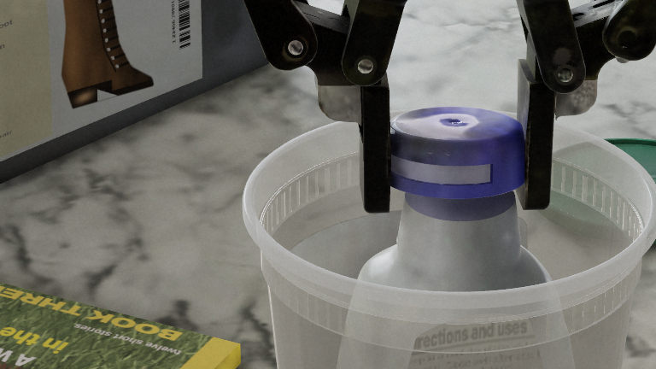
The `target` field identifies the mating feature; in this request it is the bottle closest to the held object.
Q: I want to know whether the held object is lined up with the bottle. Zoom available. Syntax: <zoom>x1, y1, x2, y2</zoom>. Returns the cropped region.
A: <zoom>340, 40, 550, 250</zoom>
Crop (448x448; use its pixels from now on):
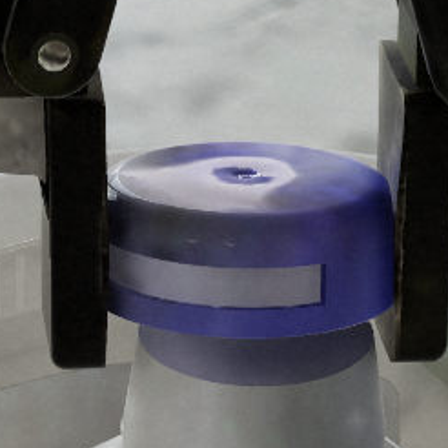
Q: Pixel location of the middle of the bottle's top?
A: (256, 332)
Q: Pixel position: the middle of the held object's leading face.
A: (242, 290)
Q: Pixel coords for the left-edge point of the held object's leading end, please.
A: (88, 287)
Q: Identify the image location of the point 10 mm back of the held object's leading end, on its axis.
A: (244, 216)
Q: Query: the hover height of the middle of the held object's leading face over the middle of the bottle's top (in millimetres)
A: 4 mm
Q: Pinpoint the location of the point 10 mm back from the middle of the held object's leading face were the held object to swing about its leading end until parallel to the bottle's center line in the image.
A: (244, 221)
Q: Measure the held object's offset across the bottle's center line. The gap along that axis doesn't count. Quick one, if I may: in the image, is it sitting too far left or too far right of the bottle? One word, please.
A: left
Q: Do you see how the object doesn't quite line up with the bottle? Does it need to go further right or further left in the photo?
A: It needs to go further right.
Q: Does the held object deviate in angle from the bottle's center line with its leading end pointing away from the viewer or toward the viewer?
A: toward
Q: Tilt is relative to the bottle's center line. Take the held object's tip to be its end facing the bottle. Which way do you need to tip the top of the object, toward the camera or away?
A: toward
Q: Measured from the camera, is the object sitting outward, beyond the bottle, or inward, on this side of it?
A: Outward
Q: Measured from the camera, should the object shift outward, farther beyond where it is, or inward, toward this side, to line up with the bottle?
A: Inward
